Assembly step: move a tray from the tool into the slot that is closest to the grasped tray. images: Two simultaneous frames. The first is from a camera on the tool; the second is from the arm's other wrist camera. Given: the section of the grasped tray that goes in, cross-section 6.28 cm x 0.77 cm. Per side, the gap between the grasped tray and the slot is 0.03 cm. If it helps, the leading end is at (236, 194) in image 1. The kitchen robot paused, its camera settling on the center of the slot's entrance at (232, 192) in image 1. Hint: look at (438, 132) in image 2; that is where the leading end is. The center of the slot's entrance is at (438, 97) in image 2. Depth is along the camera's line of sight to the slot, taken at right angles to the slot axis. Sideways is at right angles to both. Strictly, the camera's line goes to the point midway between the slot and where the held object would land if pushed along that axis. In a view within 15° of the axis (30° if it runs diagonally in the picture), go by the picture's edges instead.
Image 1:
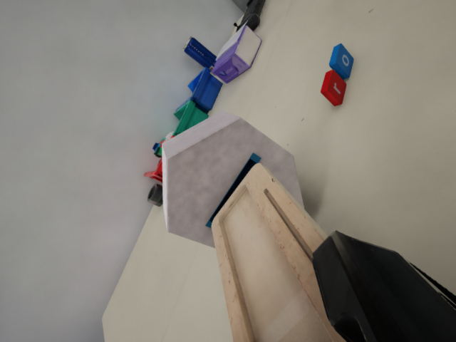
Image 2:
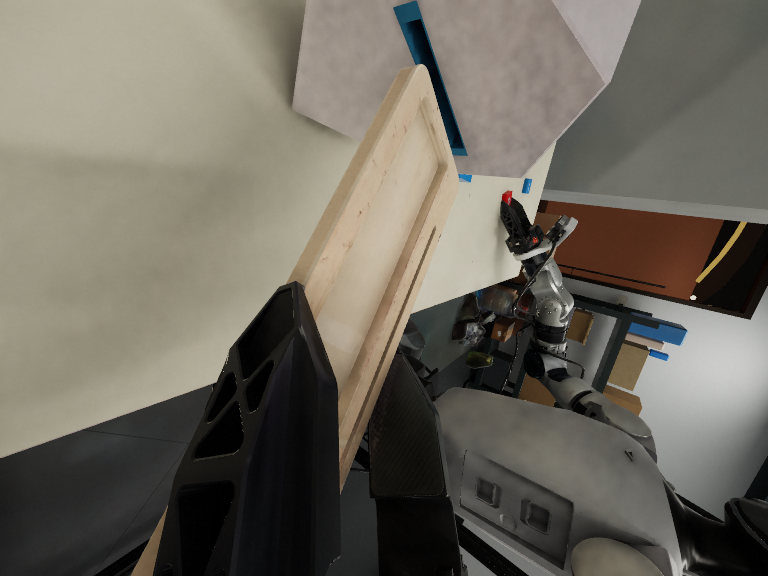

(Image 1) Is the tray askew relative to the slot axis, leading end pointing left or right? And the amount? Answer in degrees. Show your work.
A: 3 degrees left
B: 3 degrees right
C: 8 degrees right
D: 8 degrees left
Leading end at (236, 194)
50 mm back along its center line: (255, 237)
If it were straight, that would be at (267, 232)
The difference has a component of 12.6 px left
At about 1.73 px/mm, that's 12.6 / 1.73 = 7.3 mm
Its tail end leans asin(7.3 / 50) = 8° that way, so its leading end points right
Answer: C
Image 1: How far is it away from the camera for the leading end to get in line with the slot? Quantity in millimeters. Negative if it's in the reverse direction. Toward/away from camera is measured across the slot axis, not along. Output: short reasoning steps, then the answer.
Image 1: leading end at (236, 194), slot at (232, 192)
Image 2: leading end at (438, 132), slot at (438, 97)
Let g be the gap along the axis, d the offset away from image 1's camera, and s the offset to the right in image 1
s ≈ 1.1 mm
In image 1 it looks 3.4 mm out along the axis: 0.55 g + 0.84 d = 3.4
In image 2 it looks 11.3 mm out along the axis: 0.76 g + 0.22 d + 0.61 s = 11.3
Solving: g = 15.8 mm, d = -6.3 mm
Answer: 6.3
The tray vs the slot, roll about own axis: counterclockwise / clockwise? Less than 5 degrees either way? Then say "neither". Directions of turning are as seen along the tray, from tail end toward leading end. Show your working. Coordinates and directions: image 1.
Across its leading end, its midline runs from (216, 222) to (259, 165)
Matched to the slot, that would run from (216, 222) to (259, 165)
So it's rolled about 0°
Answer: neither
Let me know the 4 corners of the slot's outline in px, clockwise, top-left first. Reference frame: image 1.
(250, 158), (257, 163), (216, 224), (209, 220)
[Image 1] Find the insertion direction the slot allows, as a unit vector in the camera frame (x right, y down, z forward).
[-0.33, -0.34, 0.88]
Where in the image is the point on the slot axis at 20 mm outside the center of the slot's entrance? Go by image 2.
(420, 135)
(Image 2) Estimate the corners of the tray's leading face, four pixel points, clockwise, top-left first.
(407, 66), (426, 62), (460, 180), (445, 180)
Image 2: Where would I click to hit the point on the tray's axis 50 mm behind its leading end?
(395, 228)
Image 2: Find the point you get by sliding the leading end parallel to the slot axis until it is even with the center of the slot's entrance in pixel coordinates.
(451, 102)
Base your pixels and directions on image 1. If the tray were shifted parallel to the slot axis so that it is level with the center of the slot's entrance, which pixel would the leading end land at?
(230, 186)
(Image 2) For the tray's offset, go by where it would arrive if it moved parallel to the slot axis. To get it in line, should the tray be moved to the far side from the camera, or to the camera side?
To the far side from the camera, 0.9 mm.
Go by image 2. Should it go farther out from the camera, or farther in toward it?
Farther out from the camera, 0.9 mm.
